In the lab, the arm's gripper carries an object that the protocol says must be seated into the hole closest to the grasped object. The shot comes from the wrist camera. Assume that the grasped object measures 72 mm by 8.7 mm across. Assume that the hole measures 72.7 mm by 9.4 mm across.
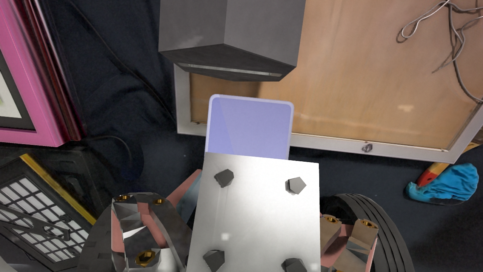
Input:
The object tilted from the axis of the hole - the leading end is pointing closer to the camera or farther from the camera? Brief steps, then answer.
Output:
If it were straight, the object would be seen about 85° from end-on
It's seen about 81° from end-on
Its back end leans 85 - 81 = 4° closer to the camera, so its leading end points farther from the camera
=> Farther
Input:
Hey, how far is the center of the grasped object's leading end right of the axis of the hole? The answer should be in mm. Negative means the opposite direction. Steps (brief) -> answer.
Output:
Leading end at [252, 98], hole at [230, 69]
Gap along the axis ≈ 22.9 mm
Pushed straight in, it lands at [255, 70]
Its miss has a component of 24.9 px right
Scale that way ≈ 1.16 px/mm
Offset = 24.9 / 1.16 = 21.5 mm
=> 21.5
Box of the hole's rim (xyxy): [187, 63, 272, 75]
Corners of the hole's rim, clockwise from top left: [187, 63], [272, 73], [270, 75], [190, 66]
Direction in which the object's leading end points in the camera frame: [0.10, -0.99, -0.07]
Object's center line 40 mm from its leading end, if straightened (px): [247, 143]
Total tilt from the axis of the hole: 3°
